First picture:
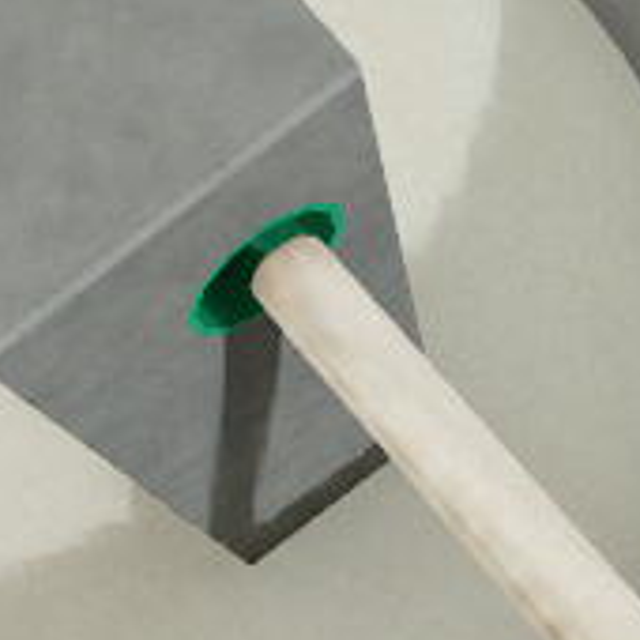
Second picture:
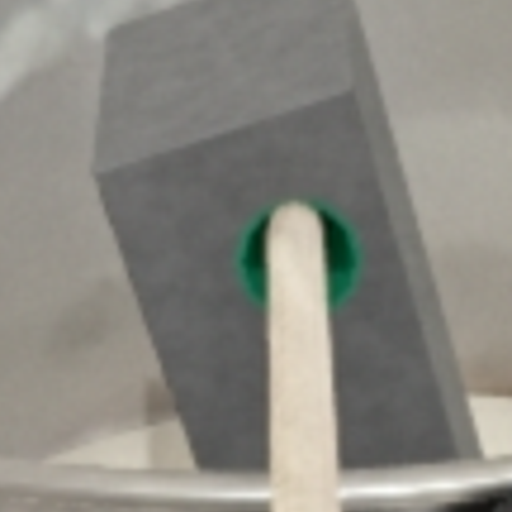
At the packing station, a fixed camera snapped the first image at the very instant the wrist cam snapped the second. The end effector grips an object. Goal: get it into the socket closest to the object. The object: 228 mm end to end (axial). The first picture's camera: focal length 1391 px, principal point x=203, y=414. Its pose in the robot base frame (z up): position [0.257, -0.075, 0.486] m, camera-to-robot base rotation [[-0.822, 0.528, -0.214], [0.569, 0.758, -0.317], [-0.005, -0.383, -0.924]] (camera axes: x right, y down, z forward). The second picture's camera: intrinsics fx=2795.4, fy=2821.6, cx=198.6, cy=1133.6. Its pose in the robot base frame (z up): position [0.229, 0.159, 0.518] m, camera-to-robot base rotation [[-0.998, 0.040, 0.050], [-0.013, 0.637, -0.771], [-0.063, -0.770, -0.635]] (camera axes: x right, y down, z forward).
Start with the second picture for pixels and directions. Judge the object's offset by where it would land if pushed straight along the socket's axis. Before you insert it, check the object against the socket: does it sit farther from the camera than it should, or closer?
Closer

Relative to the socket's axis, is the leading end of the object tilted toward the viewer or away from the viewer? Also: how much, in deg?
away, 4.9 deg

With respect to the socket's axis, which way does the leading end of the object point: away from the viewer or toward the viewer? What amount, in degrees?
away, 4.9 deg

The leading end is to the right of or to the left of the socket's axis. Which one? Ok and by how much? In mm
left, 0.3 mm
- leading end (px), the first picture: x=281, y=261
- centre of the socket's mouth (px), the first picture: x=266, y=271
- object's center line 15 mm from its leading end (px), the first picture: x=439, y=444
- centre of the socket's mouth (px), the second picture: x=299, y=260
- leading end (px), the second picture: x=294, y=227
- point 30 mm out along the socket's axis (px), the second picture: x=303, y=394
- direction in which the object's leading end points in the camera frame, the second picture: [0.02, -0.57, 0.82]
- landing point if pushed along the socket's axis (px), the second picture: x=294, y=221
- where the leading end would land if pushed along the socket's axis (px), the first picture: x=265, y=242
